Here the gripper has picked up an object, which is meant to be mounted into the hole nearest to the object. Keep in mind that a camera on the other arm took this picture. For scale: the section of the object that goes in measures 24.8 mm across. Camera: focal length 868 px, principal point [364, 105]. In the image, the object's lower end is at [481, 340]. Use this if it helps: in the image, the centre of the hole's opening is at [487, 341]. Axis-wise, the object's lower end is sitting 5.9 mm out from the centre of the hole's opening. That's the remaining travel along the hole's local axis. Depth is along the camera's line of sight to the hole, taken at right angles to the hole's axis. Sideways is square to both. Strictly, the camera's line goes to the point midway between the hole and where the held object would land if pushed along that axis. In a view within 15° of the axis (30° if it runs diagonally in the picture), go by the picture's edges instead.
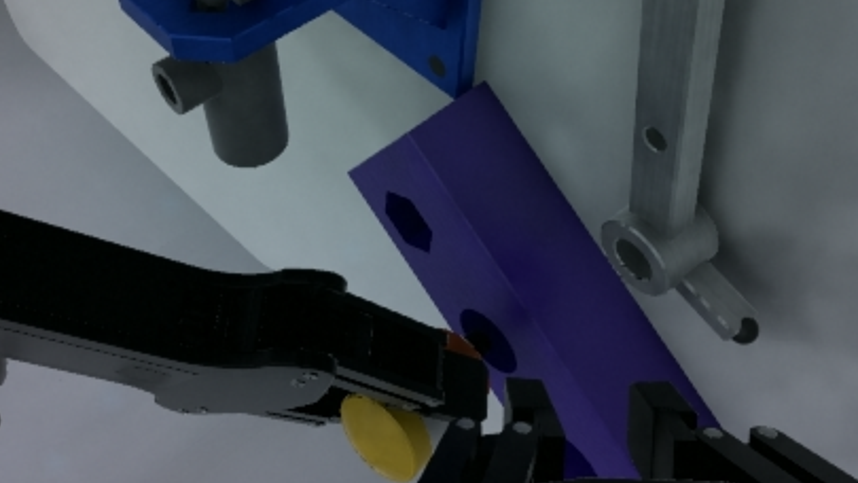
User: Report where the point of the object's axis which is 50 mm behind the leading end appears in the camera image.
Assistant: [380, 435]
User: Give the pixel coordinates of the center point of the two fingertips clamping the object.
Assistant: [447, 401]
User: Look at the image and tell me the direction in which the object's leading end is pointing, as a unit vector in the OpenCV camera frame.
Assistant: [0.67, -0.38, 0.64]
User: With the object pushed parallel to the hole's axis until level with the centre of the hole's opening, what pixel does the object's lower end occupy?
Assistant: [493, 329]
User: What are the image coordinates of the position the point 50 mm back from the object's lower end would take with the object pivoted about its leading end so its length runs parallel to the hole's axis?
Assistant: [365, 440]
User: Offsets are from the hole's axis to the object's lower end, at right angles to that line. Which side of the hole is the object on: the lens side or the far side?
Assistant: the lens side
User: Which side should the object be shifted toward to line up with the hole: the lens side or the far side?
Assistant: the far side
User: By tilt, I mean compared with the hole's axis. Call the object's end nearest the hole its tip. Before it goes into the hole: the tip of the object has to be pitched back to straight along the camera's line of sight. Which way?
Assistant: Toward the lens
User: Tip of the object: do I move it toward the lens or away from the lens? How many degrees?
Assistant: Toward the lens, 13°
